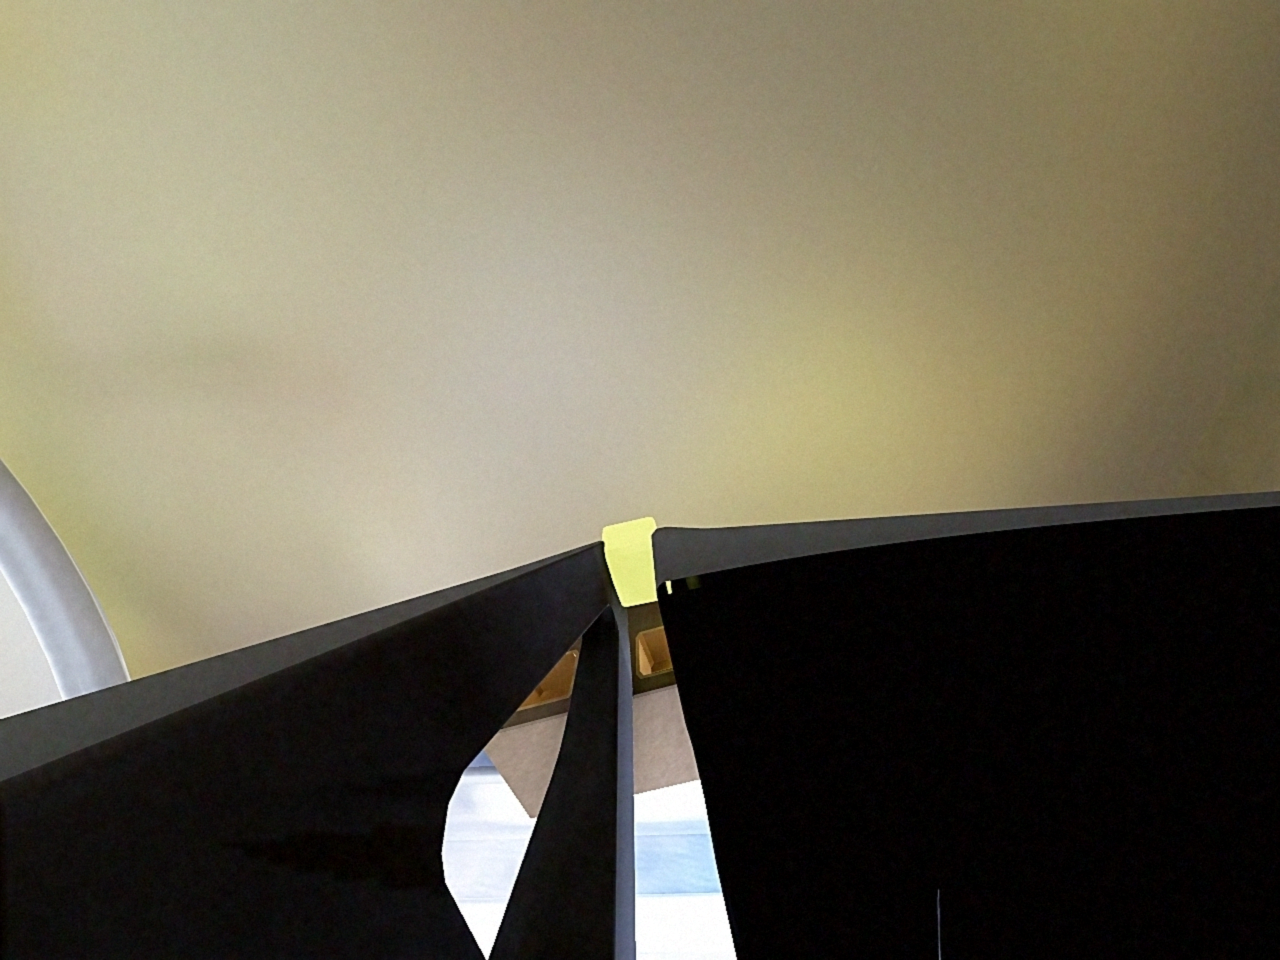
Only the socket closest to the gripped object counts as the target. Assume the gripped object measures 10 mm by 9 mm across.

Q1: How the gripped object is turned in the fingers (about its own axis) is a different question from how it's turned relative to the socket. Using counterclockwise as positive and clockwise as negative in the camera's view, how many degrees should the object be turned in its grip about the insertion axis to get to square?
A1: +2.4°
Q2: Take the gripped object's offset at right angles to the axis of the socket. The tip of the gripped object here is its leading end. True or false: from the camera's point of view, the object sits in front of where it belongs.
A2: False
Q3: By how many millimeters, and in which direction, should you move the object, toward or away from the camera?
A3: 4.3 mm toward the camera
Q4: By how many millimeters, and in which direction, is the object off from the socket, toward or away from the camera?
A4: 4.3 mm away from the camera
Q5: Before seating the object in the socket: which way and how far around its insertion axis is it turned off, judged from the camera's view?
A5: clockwise 2.9°
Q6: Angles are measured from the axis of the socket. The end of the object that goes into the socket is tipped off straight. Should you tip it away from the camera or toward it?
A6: toward
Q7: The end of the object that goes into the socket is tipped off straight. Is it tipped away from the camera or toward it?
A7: away
